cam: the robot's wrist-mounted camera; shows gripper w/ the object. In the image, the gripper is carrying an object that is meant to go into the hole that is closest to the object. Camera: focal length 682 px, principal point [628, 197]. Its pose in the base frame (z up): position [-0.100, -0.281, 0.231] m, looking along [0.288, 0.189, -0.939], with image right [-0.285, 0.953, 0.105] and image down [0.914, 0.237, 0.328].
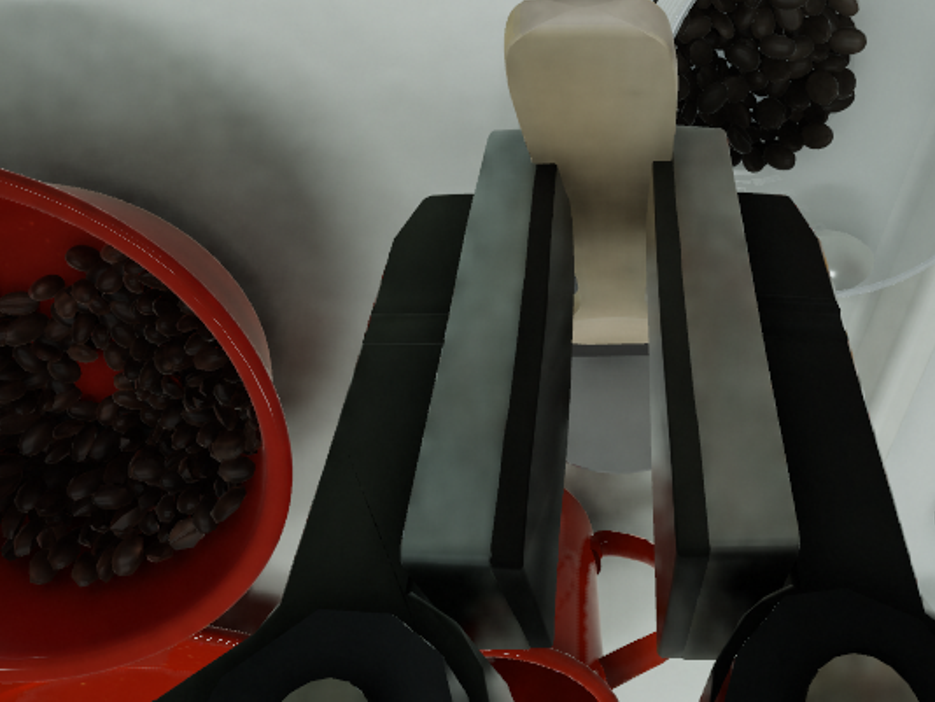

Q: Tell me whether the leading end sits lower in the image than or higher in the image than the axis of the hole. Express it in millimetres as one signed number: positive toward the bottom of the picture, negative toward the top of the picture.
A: 0
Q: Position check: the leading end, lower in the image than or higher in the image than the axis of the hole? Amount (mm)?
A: 0 mm
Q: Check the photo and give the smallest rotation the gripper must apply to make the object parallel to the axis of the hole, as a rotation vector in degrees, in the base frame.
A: [-3, 17, 3]
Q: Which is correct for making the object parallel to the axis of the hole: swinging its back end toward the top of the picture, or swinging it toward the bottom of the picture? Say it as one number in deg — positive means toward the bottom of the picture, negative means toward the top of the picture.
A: +17
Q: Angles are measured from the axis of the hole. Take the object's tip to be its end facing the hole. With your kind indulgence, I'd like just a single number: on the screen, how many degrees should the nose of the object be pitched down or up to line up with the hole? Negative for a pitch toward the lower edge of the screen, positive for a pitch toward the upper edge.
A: +17°
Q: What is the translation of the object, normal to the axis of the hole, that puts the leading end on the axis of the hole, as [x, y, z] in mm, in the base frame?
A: [0.0, -0.3, -0.1]
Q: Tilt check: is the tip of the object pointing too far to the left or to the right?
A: left
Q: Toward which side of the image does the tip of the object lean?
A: Left
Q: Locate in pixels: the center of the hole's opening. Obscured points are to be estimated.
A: [617, 336]
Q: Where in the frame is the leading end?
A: [617, 339]
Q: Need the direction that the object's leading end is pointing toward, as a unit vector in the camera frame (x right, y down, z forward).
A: [0.00, 0.34, 0.94]
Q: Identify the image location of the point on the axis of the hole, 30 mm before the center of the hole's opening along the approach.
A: [607, 360]
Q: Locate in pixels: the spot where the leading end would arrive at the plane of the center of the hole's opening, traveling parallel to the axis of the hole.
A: [618, 336]
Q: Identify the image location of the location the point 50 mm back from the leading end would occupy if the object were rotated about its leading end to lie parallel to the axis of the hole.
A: [598, 388]
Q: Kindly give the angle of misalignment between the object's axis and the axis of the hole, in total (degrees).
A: 17 deg
